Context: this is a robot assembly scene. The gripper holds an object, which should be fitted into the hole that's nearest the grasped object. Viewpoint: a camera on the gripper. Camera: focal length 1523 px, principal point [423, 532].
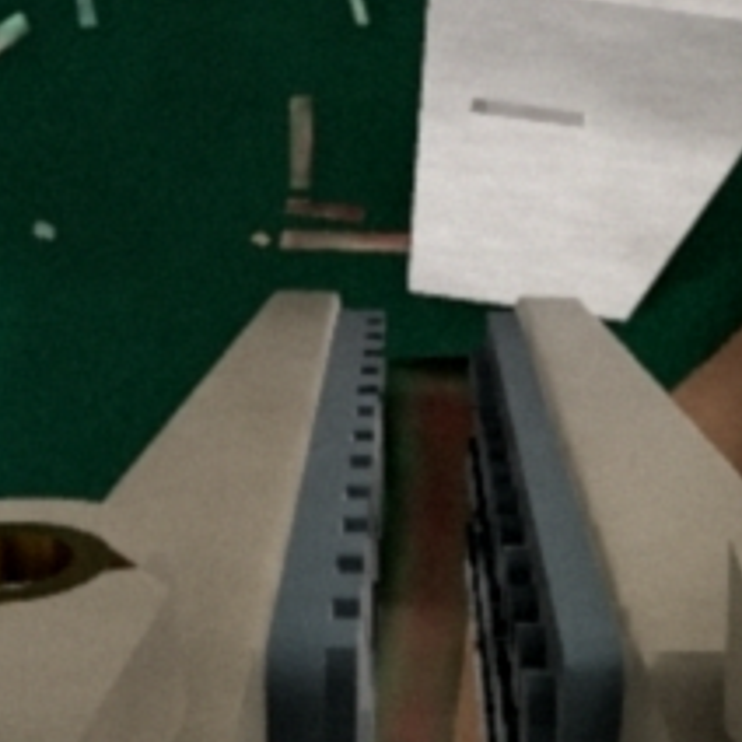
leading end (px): [446, 349]
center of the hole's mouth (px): [529, 113]
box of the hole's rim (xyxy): [470, 97, 589, 128]
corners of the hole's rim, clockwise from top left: [472, 97], [589, 113], [584, 128], [470, 112]
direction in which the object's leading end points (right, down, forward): [0.11, -0.99, 0.10]
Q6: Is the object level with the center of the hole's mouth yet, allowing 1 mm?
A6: no
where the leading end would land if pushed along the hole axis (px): [480, 90]
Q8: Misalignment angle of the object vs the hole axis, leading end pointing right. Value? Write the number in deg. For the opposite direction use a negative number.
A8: -1.0
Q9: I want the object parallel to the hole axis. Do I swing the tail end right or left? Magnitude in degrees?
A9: left, 1.0°
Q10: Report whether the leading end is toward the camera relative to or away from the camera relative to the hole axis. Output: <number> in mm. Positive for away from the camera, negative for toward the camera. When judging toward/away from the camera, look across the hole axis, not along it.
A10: -3
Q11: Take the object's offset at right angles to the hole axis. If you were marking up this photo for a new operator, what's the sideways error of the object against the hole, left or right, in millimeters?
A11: Left, 4 mm
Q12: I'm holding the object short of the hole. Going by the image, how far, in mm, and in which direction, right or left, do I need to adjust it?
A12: 4 mm, right
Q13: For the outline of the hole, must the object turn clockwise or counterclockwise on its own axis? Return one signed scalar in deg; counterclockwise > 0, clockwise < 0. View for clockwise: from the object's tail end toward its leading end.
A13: -3.4
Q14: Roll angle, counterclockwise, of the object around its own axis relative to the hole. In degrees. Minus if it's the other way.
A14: 3.4
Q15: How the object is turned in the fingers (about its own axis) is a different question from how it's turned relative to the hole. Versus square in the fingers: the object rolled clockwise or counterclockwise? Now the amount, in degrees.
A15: counterclockwise, 2.7°
